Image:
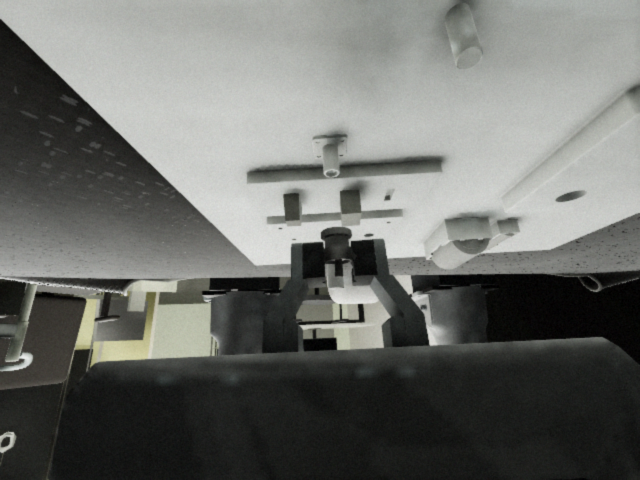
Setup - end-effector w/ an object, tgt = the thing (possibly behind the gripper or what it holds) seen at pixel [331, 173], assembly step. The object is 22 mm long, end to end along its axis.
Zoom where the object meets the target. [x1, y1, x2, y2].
[270, 160, 420, 310]
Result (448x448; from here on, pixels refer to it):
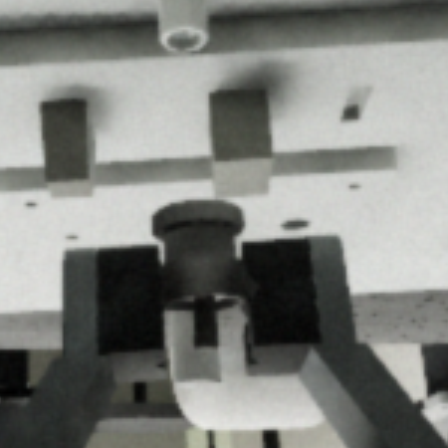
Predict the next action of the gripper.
Tilt the object's rear end 2.0 degrees towards the camera, pivoting on its leading end. Then push it straight on.
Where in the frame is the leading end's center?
[197, 213]
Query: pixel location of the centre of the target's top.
[184, 40]
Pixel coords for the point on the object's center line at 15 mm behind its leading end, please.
[203, 305]
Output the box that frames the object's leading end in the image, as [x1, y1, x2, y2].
[151, 198, 243, 227]
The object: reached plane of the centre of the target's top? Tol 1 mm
No
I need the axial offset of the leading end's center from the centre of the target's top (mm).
32.0
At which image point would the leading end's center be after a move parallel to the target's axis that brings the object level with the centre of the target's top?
[185, 39]
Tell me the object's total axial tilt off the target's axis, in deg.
2.0
